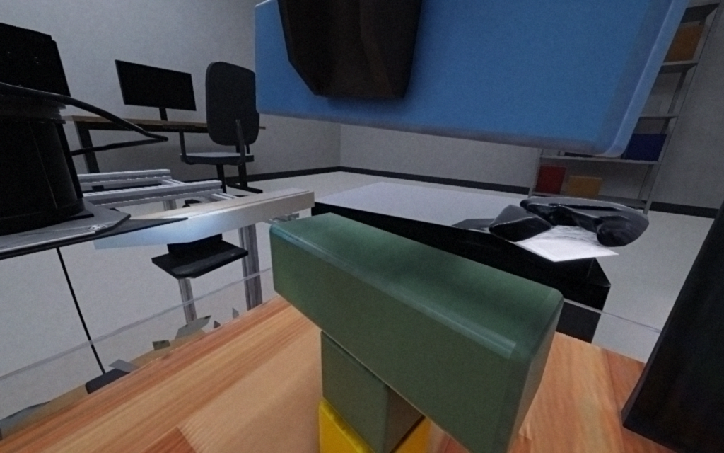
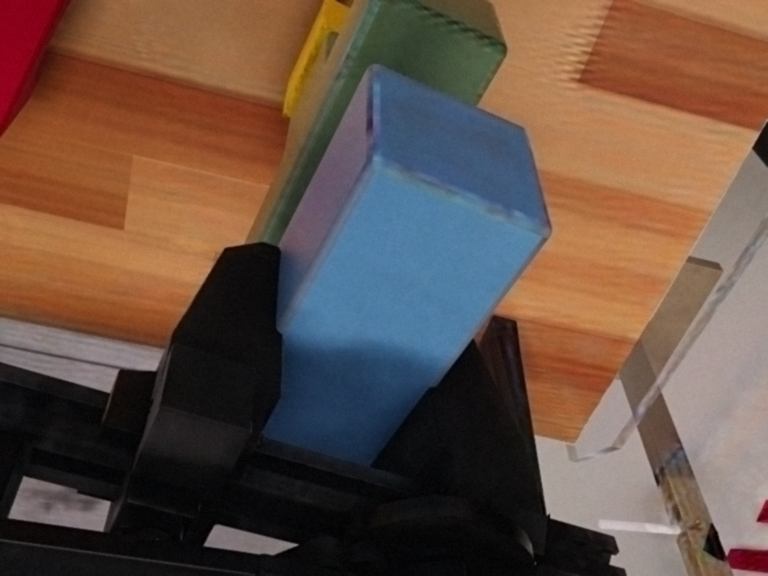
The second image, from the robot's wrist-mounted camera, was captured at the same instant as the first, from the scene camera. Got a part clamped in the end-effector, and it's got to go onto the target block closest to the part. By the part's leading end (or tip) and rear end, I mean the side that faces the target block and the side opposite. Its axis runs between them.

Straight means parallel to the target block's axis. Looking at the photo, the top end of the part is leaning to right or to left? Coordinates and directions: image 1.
right
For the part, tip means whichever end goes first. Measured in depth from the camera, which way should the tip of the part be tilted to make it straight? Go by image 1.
Toward the camera
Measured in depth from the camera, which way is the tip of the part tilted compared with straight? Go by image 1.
Away from the camera
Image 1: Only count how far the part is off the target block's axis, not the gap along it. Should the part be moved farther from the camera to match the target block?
Yes
